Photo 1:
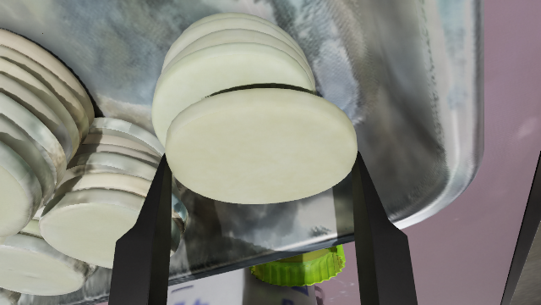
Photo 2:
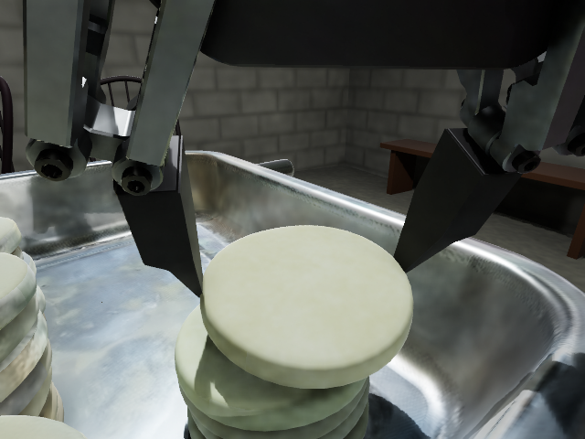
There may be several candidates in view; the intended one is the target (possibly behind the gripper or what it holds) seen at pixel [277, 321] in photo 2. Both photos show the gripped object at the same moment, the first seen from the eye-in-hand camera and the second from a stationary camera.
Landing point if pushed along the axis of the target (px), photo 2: (305, 318)
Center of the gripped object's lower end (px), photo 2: (305, 294)
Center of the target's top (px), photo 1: (237, 130)
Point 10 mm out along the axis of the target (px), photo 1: (236, 146)
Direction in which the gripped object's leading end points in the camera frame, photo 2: [-0.05, 0.84, 0.54]
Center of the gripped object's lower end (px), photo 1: (262, 149)
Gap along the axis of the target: 1.1 cm
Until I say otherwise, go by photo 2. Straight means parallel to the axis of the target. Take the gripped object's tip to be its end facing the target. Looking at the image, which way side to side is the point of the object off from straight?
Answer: Left
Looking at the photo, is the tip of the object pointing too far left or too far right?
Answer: It's pointing too far left.
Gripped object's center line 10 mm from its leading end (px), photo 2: (307, 274)
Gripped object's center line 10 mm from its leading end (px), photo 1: (262, 169)
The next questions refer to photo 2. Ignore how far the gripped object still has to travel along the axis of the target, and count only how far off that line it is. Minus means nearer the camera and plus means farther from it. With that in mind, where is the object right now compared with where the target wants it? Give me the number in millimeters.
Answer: +2 mm
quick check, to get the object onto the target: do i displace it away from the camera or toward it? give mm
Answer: toward the camera, 2 mm
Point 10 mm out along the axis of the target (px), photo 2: (276, 300)
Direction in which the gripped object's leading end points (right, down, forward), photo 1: [-0.03, -0.82, 0.57]
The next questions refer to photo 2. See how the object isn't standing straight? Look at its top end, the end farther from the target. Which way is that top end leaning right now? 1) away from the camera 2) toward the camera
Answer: 2
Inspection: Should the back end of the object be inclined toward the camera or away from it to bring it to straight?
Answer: The back end should be inclined 10° away from the camera.
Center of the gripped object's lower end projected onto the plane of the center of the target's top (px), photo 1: (262, 131)
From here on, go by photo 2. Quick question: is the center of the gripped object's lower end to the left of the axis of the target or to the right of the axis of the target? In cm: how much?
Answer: Right, 1.1 cm
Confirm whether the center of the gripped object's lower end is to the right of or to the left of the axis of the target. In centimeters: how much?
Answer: Right, 1.1 cm
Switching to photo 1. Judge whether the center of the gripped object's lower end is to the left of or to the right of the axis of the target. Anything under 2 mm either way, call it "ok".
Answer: Right
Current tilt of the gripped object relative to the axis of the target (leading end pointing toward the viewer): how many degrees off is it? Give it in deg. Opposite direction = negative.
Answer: 10
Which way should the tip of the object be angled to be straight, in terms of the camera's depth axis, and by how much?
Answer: Away from the camera, 10°
